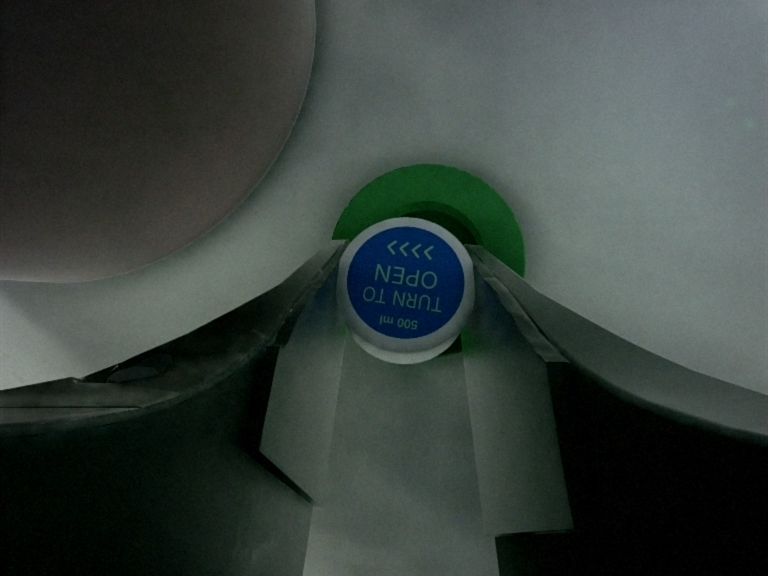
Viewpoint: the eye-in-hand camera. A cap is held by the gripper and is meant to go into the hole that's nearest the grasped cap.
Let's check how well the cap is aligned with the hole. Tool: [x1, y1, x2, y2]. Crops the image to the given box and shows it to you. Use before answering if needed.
[260, 140, 590, 470]
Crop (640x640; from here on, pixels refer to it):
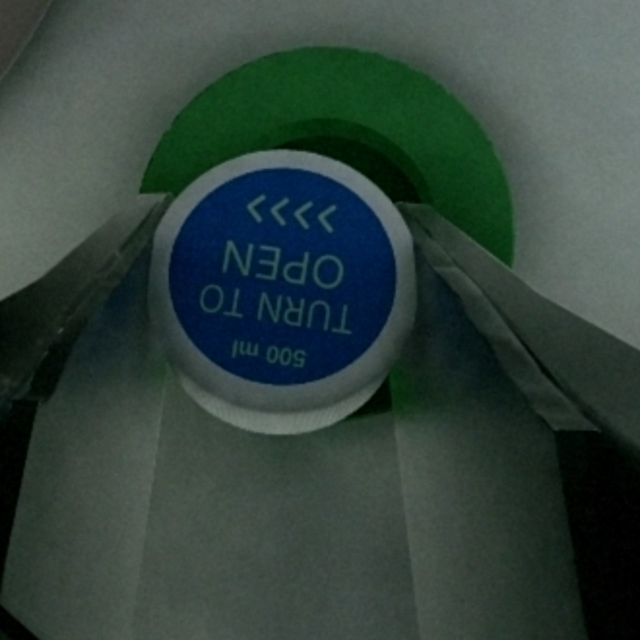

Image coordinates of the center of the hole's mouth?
[320, 230]

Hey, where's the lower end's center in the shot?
[280, 312]

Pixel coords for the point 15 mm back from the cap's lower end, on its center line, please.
[282, 276]

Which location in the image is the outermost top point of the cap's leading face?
[279, 198]

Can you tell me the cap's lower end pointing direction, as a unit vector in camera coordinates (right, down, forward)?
[0.03, 0.28, 0.96]

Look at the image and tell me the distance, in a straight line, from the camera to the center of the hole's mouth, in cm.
13.0 cm

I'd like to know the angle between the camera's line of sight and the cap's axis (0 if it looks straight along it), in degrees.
15°

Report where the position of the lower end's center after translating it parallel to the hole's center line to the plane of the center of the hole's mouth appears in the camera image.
[285, 319]

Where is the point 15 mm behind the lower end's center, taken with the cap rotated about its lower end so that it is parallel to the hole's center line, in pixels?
[273, 302]

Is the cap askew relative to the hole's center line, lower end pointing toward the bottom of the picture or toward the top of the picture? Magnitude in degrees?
down, 11°

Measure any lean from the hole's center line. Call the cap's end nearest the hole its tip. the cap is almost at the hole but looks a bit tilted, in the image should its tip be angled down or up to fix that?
its tip should be angled up.

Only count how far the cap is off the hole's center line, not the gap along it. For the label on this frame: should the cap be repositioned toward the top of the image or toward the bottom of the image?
Top

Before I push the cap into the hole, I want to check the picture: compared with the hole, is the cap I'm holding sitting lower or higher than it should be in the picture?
lower

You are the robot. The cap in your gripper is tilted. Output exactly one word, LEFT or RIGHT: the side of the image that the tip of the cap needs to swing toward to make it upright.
RIGHT
